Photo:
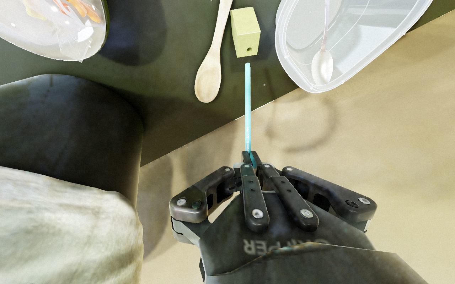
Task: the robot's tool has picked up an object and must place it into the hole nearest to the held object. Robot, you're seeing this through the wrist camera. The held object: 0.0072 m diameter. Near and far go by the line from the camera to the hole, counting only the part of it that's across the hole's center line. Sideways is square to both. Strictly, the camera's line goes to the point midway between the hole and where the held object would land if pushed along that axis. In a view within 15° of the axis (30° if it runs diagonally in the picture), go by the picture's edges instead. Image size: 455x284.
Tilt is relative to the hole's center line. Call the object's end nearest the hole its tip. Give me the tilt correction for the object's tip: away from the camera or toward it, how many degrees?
Away from the camera, 10°
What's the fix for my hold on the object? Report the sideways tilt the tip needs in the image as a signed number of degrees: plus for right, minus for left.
-12°
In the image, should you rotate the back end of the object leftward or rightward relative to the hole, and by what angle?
Rightward, 12°
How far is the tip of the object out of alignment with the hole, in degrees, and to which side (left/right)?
12 degrees, right
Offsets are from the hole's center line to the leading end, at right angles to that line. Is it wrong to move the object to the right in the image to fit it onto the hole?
No
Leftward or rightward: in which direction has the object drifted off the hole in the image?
Leftward
